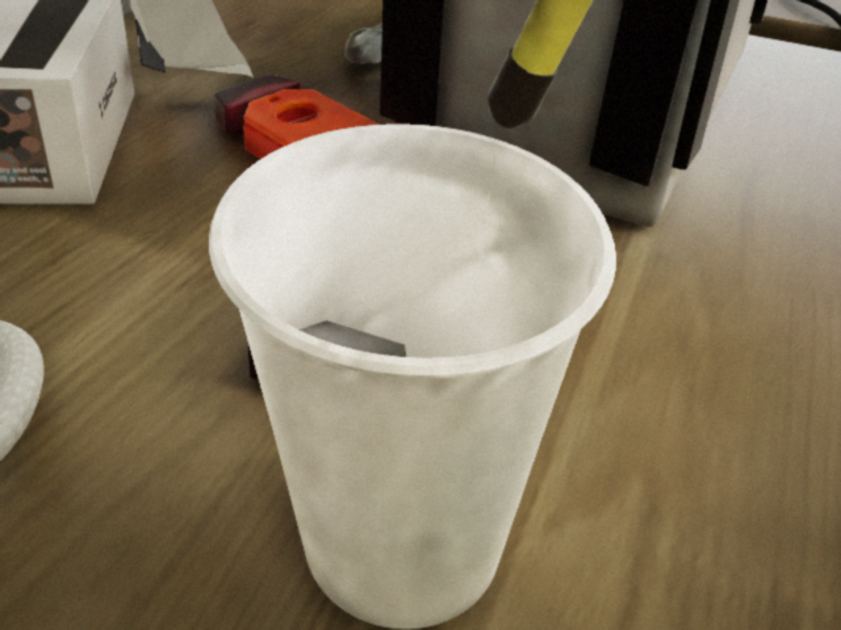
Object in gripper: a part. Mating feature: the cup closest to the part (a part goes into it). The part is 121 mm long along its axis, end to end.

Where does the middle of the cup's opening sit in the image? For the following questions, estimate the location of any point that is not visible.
(411, 225)
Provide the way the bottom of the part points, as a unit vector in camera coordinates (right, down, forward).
[-0.36, 0.71, 0.61]
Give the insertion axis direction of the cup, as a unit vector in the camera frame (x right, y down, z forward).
[-0.05, 0.79, 0.62]
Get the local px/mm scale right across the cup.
4.7
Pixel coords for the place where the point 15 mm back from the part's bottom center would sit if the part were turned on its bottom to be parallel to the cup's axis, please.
(513, 50)
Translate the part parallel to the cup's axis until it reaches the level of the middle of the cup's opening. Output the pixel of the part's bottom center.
(497, 187)
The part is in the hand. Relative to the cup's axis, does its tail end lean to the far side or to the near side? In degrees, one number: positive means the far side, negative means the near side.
-1
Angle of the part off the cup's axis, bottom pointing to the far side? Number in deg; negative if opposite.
1
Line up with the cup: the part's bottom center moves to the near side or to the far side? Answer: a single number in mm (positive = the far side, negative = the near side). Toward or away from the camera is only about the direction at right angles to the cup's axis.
-19.2
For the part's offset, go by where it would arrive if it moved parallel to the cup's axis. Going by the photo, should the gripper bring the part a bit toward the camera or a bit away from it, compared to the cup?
A bit toward the camera, 19.2 mm.
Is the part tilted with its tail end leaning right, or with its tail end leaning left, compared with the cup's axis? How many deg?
Right, 18°
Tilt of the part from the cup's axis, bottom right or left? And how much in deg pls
Left, 18°
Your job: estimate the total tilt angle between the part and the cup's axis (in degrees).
18°
